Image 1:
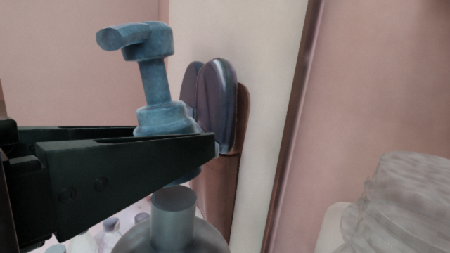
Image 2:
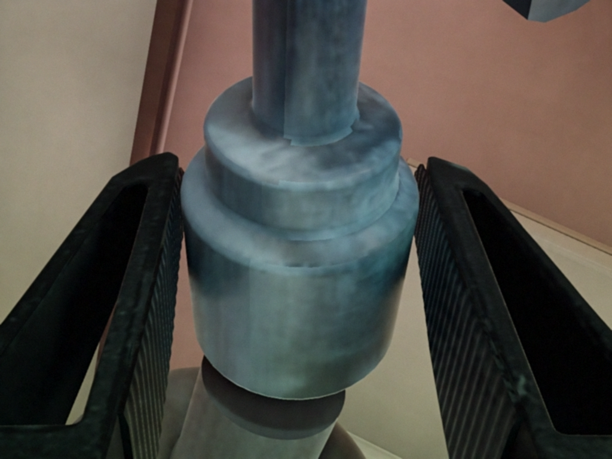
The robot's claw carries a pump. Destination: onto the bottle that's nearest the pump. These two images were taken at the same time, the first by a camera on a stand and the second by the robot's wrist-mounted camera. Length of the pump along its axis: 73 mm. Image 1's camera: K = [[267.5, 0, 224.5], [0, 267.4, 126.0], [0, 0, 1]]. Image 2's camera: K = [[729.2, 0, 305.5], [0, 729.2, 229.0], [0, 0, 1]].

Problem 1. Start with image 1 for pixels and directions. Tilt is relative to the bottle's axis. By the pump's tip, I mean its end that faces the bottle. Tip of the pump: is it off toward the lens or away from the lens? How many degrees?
Toward the lens, 8°

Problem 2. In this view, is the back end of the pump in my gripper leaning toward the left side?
Yes

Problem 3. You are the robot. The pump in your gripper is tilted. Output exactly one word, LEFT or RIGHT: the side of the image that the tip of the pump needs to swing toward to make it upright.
LEFT

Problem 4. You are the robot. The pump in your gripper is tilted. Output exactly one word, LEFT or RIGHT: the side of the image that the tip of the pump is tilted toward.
RIGHT
